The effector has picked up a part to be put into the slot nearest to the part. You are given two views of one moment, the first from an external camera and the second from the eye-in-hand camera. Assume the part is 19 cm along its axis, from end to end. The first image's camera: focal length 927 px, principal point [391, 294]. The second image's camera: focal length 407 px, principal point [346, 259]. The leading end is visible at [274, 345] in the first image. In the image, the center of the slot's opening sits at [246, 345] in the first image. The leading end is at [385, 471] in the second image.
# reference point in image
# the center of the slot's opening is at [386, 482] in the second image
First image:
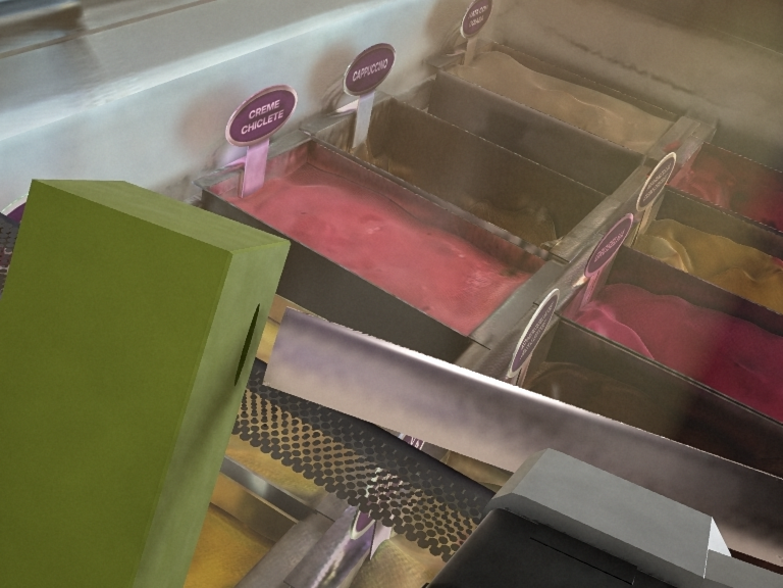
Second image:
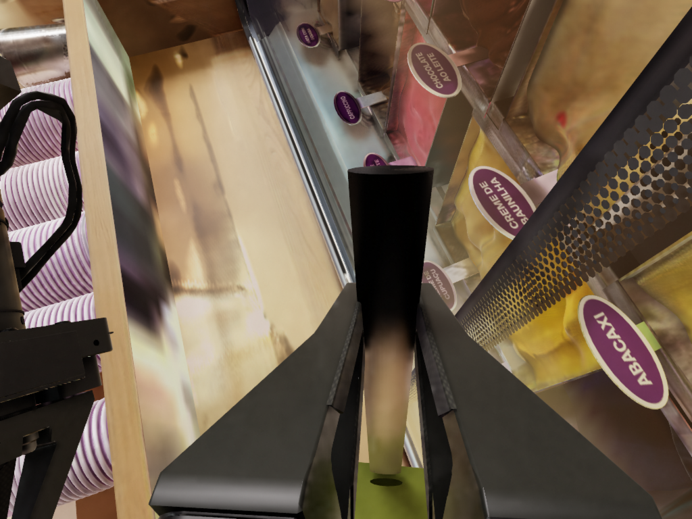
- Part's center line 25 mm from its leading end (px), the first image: [396, 388]
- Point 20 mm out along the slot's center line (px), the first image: [343, 382]
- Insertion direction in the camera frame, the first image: [-0.93, -0.34, 0.14]
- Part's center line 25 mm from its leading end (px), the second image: [385, 455]
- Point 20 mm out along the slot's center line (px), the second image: [386, 475]
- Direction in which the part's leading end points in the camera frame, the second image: [0.07, 0.68, 0.73]
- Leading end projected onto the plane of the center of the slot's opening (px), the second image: [385, 472]
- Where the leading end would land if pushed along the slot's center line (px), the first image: [255, 338]
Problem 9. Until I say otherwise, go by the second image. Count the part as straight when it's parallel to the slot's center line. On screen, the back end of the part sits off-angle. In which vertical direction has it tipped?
Up
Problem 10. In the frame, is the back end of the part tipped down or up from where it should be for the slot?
up
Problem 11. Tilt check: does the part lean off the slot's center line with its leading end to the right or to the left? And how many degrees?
1 degree left
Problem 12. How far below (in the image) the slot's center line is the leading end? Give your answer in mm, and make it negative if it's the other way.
-5
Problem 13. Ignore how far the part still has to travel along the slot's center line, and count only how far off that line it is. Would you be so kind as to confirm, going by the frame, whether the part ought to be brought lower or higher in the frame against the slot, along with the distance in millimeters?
Lower, 5 mm
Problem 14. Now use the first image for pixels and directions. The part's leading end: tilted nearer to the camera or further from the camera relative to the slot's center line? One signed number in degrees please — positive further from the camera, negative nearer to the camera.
-6
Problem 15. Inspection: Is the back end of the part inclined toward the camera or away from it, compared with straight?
The back end is inclined 6° away from the camera.
